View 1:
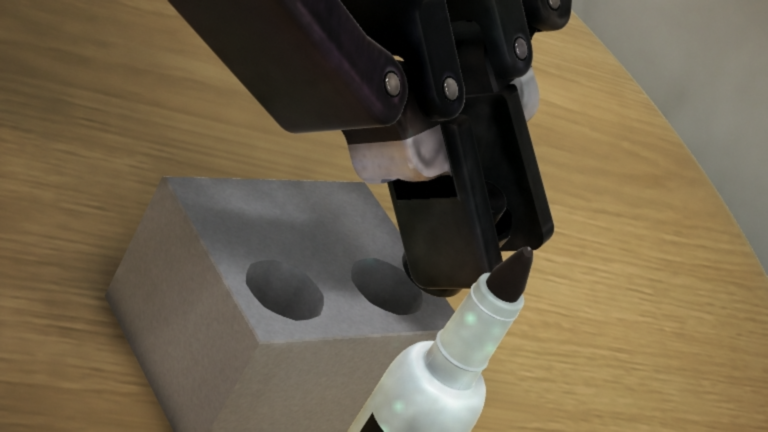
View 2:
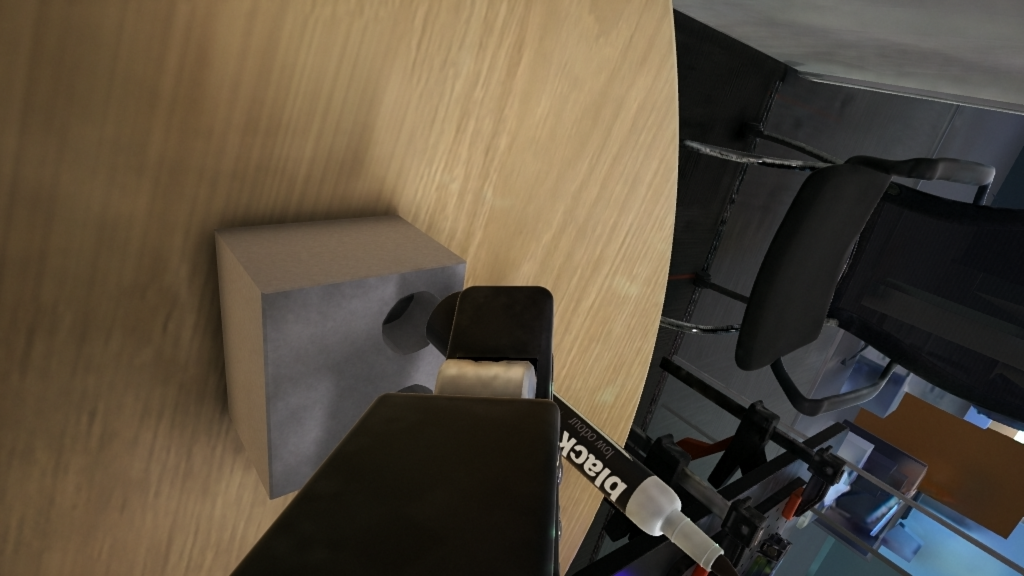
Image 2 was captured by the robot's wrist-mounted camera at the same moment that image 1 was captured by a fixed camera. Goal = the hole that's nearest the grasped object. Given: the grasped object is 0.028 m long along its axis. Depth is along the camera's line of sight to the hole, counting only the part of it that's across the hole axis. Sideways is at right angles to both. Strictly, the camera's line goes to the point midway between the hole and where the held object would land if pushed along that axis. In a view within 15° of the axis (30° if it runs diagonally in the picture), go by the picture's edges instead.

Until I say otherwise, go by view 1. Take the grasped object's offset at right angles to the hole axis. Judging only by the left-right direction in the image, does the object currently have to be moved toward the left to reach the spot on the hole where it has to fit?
Yes
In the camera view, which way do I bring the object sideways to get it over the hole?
To the left
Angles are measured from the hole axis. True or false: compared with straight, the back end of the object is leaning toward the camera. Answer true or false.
true
